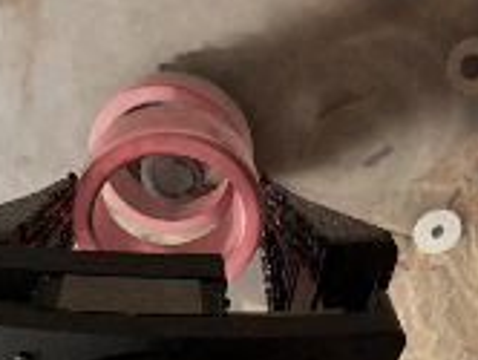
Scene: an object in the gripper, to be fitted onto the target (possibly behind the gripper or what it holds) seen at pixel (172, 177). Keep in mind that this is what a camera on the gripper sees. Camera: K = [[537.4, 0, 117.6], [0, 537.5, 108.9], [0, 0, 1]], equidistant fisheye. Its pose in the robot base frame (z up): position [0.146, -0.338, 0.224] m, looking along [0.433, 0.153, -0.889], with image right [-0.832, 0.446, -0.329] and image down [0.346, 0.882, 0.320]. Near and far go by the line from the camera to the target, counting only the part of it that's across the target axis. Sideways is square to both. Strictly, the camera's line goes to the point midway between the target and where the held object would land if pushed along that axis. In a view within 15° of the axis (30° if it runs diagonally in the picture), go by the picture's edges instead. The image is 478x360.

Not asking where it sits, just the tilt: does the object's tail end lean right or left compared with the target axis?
right
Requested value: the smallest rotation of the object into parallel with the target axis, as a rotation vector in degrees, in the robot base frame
[6, 13, 0]
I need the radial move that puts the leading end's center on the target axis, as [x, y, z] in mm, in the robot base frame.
[0.4, -0.5, 0.0]
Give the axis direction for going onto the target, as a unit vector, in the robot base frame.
[0.00, 0.00, -1.00]
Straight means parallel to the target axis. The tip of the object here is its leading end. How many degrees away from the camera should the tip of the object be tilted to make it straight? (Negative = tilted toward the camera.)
-6°
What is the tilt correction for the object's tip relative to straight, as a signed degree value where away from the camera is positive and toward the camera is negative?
-6°
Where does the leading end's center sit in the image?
[168, 187]
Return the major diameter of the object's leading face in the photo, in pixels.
173 px
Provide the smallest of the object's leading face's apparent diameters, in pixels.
154 px
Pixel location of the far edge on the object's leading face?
[133, 252]
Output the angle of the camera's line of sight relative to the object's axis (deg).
27°
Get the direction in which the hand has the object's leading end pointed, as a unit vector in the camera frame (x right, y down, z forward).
[0.09, -0.32, 0.94]
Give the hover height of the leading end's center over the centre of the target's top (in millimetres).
8.5 mm
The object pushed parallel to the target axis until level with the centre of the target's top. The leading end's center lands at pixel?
[173, 177]
